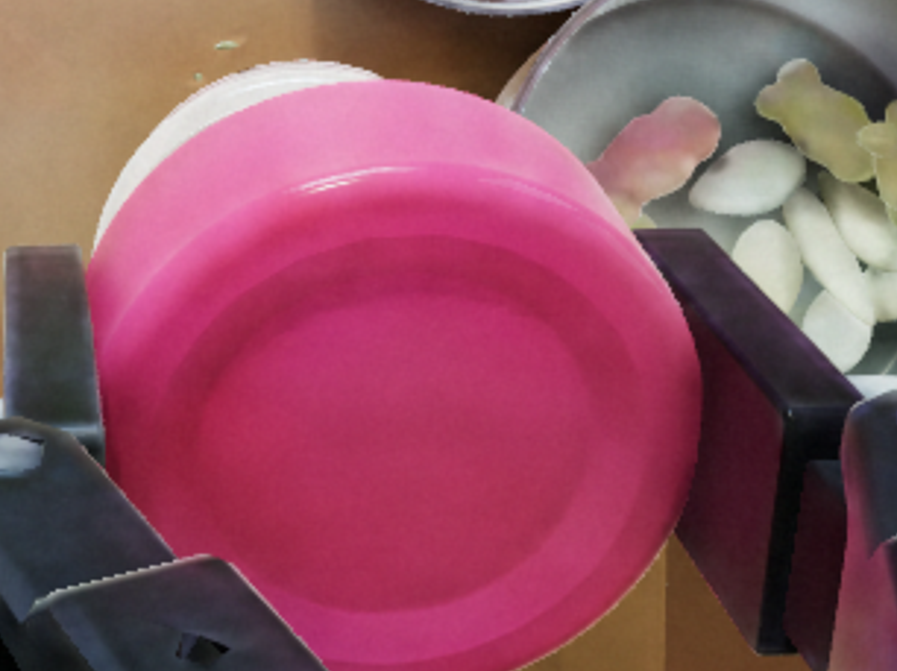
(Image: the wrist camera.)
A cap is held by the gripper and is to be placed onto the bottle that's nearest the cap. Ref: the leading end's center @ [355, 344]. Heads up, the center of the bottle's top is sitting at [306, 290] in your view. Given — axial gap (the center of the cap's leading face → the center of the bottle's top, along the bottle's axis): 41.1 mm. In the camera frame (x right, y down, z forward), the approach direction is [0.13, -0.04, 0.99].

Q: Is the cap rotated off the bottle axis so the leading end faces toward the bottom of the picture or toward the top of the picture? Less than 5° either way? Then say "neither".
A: up
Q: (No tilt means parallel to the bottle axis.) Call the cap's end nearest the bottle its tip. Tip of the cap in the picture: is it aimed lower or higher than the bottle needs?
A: higher
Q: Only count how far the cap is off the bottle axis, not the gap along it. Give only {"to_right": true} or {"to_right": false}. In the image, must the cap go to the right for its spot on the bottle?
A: {"to_right": false}
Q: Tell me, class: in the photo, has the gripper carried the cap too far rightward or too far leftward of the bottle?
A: It has carried it too far rightward.
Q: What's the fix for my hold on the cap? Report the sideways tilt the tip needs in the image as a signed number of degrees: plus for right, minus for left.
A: 8°
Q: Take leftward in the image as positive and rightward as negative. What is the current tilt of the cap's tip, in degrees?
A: 8°
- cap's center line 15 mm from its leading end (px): [386, 428]
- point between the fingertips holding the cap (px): [343, 320]
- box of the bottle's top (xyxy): [99, 82, 520, 496]
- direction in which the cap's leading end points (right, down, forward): [-0.01, -0.37, 0.93]
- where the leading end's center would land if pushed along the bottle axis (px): [340, 289]
